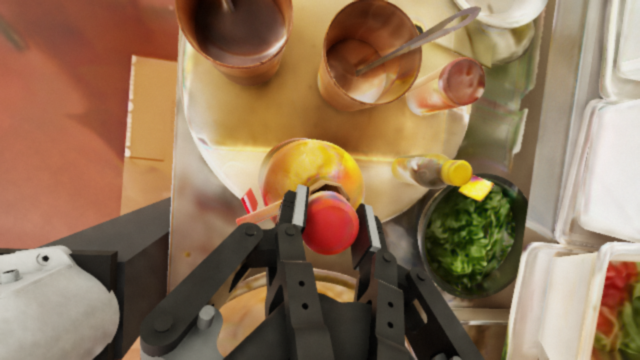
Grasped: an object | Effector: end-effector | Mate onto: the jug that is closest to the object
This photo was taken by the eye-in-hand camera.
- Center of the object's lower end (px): [325, 216]
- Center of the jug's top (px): [329, 203]
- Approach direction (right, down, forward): [-0.17, -0.08, 0.98]
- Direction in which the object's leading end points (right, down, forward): [-0.13, -0.20, 0.97]
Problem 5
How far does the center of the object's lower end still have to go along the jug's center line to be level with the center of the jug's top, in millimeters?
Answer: Can't tell exactly from nearly end-on: roughly 0 to 18 mm. A side view would help.
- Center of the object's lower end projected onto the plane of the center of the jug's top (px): [323, 215]
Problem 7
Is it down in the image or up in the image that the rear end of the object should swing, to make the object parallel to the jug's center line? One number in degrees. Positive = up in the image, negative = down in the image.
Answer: 6.8
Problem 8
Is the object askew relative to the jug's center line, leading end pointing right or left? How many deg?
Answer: Right, 2.1°
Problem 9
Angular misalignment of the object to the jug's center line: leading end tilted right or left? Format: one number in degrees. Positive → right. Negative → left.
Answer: 2.1
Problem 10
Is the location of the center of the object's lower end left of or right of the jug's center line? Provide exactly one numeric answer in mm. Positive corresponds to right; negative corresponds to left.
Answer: -4
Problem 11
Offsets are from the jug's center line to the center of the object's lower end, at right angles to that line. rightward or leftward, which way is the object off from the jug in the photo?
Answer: leftward
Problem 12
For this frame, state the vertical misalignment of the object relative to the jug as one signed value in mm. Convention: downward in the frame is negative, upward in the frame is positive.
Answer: -8 mm
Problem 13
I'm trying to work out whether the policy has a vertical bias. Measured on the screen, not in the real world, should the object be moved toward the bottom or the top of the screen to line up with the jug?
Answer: Top
